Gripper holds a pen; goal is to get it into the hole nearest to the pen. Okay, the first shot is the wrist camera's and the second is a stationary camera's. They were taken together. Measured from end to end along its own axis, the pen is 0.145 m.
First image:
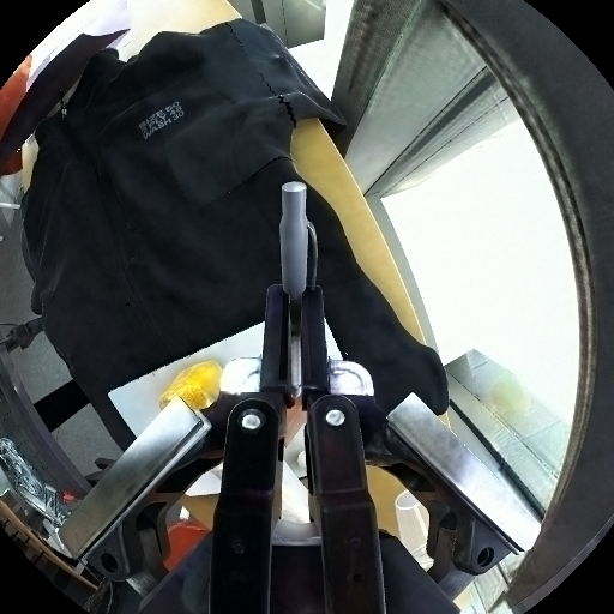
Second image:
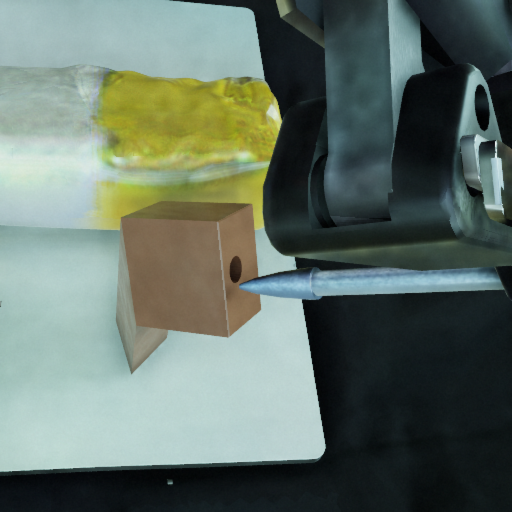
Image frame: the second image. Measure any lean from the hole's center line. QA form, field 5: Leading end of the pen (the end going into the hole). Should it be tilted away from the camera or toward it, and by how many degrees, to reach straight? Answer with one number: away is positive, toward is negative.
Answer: -9°

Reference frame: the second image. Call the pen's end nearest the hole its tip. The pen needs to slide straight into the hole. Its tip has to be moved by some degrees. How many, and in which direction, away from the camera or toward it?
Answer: 9 degrees, toward the camera.

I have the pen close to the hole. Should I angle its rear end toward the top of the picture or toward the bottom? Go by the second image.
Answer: Bottom

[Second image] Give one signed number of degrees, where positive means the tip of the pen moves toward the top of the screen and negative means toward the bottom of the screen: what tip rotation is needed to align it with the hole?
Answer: 6

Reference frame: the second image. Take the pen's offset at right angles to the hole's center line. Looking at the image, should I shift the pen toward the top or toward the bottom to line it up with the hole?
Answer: Shift it toward the top of the image.
